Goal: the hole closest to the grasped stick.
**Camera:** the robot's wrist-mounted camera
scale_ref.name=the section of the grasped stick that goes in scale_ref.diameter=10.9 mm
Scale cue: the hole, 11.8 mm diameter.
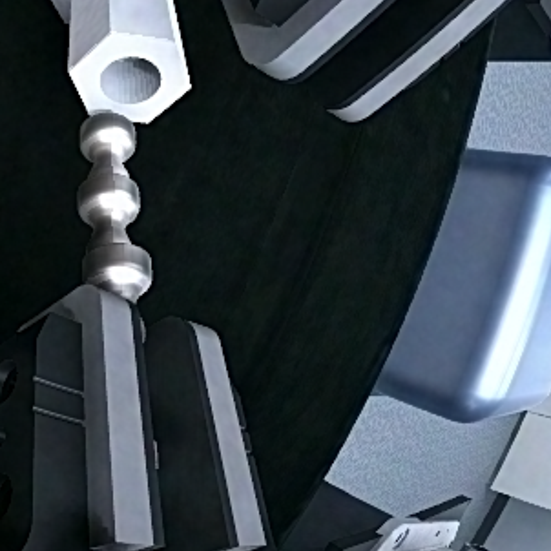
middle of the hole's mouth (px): (130, 81)
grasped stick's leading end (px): (107, 131)
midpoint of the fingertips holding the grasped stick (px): (113, 373)
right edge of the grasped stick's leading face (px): (135, 129)
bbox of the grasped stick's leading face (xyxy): [79, 111, 135, 149]
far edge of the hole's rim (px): (131, 104)
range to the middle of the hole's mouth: 12.2 cm
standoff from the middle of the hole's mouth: 2.2 mm
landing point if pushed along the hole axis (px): (107, 123)
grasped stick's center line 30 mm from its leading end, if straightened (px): (110, 253)
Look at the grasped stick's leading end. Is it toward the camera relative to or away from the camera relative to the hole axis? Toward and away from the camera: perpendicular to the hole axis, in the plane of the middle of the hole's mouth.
away
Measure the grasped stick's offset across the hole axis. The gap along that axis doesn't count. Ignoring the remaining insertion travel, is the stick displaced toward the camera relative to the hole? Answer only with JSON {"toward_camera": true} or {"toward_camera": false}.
{"toward_camera": false}
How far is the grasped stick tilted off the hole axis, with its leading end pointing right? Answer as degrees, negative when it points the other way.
0
